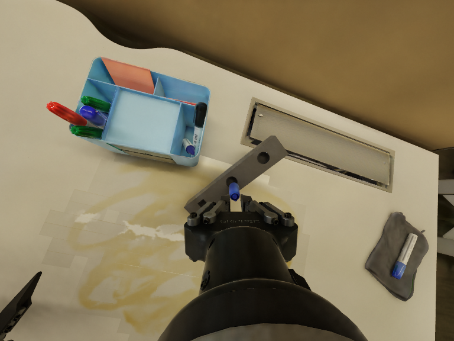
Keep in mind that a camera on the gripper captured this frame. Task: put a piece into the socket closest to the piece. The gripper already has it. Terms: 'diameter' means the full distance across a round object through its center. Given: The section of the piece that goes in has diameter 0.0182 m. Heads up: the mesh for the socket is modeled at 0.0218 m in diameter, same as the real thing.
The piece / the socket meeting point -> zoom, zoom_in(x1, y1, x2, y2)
zoom_in(180, 140, 280, 240)
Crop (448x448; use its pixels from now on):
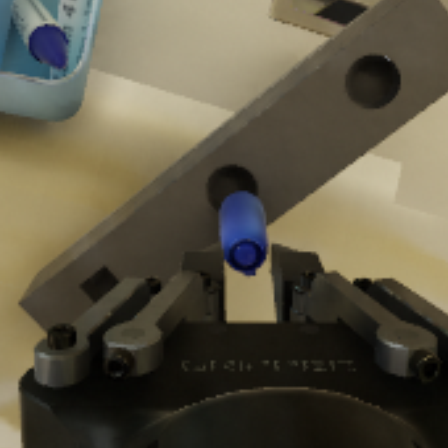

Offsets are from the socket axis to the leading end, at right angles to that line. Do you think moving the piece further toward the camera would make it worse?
No

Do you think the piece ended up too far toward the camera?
No

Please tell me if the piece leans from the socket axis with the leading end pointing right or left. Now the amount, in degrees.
1.0° left

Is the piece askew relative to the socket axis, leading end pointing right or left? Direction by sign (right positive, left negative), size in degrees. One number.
-1.0

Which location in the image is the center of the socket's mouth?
[231, 190]

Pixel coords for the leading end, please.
[241, 211]

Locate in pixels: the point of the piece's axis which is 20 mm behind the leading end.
[243, 230]

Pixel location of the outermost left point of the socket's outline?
[205, 190]

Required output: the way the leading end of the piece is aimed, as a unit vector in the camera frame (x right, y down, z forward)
[0.01, -0.24, 0.97]

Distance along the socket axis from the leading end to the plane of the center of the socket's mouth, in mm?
Can't tell exactly from this far: about 0 to 20 mm. A closer look would settle it.

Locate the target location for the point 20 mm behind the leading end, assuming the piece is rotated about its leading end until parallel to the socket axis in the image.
[242, 230]

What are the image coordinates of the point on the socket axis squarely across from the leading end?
[231, 192]

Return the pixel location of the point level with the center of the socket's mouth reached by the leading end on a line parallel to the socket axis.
[241, 209]
